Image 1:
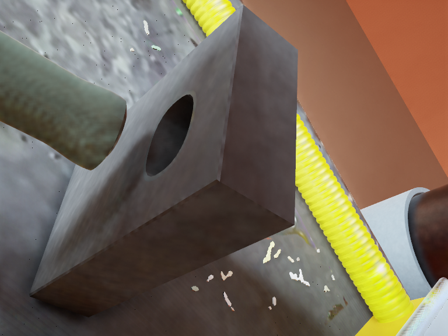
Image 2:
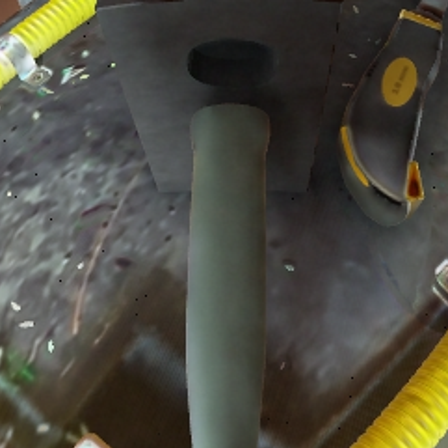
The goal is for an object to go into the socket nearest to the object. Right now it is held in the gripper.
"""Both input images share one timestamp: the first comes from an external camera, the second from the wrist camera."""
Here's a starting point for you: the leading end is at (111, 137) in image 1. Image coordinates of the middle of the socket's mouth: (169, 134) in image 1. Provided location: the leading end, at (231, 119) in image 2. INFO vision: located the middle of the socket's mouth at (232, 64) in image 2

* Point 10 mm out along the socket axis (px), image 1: (142, 118)
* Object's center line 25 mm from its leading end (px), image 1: (37, 96)
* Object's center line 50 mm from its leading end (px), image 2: (226, 249)
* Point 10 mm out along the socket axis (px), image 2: (231, 85)
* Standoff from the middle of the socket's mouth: 11.7 mm
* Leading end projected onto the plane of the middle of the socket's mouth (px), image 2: (232, 94)
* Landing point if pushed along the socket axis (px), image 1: (142, 154)
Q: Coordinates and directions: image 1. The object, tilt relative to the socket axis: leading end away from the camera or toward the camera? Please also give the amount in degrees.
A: Toward, 0.2°
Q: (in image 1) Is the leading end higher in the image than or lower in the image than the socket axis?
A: Lower
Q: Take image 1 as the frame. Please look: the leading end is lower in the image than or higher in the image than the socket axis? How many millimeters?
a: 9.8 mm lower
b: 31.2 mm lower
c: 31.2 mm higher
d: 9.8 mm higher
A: a
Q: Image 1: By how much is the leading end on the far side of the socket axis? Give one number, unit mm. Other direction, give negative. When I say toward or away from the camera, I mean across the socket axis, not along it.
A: 12.0
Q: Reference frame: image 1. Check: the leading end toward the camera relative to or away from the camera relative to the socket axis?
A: Away
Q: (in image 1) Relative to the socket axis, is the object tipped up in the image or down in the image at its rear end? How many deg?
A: Down, 0.5°
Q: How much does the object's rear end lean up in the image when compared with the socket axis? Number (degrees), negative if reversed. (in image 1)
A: -0.5
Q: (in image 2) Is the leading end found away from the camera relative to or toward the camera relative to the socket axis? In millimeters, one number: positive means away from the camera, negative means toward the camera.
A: 15.5
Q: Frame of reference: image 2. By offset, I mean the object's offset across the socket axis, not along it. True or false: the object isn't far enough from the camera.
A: False
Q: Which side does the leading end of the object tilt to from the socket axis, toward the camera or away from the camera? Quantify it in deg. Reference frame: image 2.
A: Toward, 0.4°
